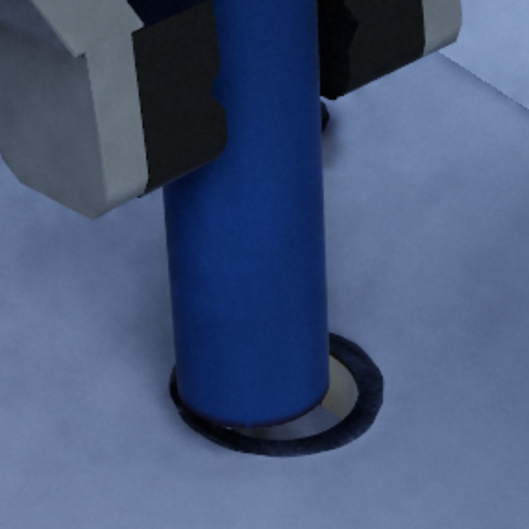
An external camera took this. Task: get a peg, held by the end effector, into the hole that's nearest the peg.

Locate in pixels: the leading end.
(253, 386)
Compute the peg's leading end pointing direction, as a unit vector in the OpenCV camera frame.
[0.05, 0.74, 0.67]
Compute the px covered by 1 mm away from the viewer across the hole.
6.0
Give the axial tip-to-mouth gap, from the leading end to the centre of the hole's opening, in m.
0.0035 m
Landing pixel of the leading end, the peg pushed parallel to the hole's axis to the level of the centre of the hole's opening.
(253, 413)
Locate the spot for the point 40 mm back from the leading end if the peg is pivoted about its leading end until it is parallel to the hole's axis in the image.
(263, 51)
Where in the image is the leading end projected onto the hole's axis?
(277, 360)
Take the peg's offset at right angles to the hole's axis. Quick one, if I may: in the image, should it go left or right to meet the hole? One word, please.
right
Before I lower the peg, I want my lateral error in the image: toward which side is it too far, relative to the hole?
The left.
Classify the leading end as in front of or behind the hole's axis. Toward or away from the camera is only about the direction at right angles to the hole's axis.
in front
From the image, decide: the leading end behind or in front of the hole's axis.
in front
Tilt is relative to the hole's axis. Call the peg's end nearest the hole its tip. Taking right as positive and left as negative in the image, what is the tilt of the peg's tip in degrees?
4°
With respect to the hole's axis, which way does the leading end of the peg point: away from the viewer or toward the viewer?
toward
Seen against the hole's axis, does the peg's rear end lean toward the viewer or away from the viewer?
away
